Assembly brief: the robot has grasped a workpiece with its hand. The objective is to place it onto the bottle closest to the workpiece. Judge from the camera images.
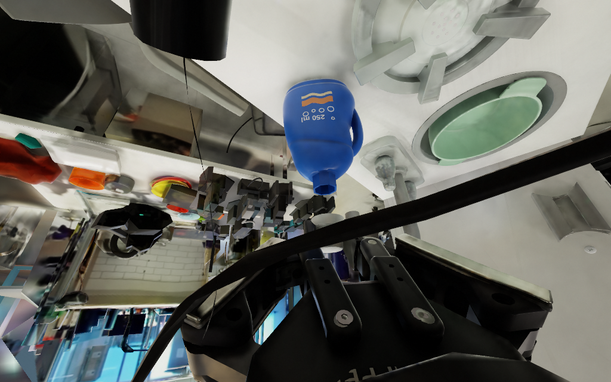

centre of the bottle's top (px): (325, 189)
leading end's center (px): (327, 218)
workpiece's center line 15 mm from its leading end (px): (329, 238)
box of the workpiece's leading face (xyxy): [311, 212, 344, 224]
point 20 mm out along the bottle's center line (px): (327, 212)
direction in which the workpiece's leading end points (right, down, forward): [-0.04, -0.88, 0.47]
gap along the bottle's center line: 24.7 mm
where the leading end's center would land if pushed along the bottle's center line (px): (324, 190)
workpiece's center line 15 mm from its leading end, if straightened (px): (329, 238)
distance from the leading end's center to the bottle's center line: 1.1 mm
